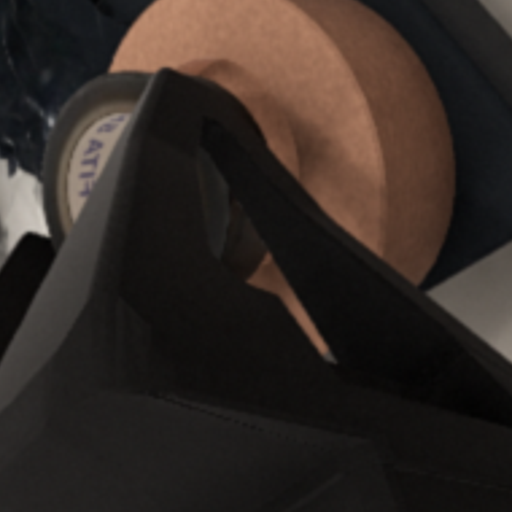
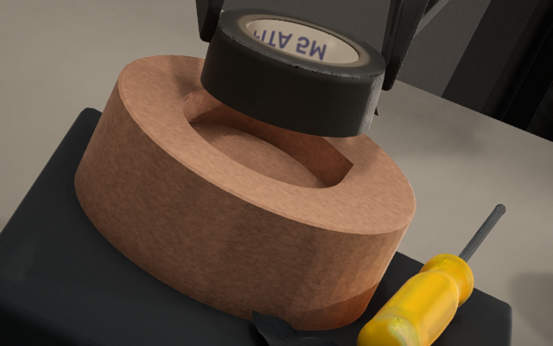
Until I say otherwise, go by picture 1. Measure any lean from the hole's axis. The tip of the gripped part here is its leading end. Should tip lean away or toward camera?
toward

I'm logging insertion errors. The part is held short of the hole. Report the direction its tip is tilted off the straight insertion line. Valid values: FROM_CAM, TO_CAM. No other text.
FROM_CAM

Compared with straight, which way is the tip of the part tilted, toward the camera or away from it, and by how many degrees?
Away from the camera, 10°

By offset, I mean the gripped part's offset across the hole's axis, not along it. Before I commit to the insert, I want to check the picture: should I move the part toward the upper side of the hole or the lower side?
Move it toward the upper side in the picture.
